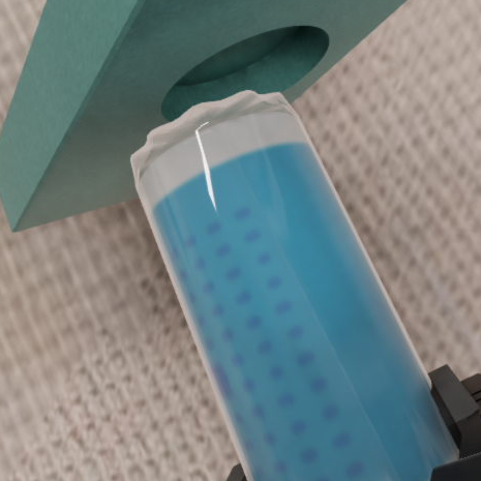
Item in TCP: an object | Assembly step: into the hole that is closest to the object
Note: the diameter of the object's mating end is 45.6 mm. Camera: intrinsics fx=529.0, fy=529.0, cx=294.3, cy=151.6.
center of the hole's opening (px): [247, 79]
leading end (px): [211, 133]
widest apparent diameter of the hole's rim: 184 px
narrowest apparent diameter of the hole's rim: 65 px
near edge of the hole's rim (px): [236, 42]
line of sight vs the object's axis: 68°
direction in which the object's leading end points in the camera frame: [-0.42, -0.87, 0.27]
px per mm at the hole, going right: 3.8
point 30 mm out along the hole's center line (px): [297, 182]
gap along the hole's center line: 8 mm
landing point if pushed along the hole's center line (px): [199, 108]
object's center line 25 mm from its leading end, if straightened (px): [250, 218]
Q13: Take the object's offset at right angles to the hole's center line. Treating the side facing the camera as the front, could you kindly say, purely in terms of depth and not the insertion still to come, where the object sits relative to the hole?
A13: Behind it
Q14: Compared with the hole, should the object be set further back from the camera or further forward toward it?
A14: Further forward
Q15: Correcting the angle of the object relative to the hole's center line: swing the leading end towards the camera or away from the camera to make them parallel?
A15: towards
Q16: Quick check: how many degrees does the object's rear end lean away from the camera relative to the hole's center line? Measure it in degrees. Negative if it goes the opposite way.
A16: -5
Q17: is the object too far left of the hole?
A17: yes
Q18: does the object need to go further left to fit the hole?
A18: no
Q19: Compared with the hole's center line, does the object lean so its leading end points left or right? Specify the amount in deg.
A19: 1° right
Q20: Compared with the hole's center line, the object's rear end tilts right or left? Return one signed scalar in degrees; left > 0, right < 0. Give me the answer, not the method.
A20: +1
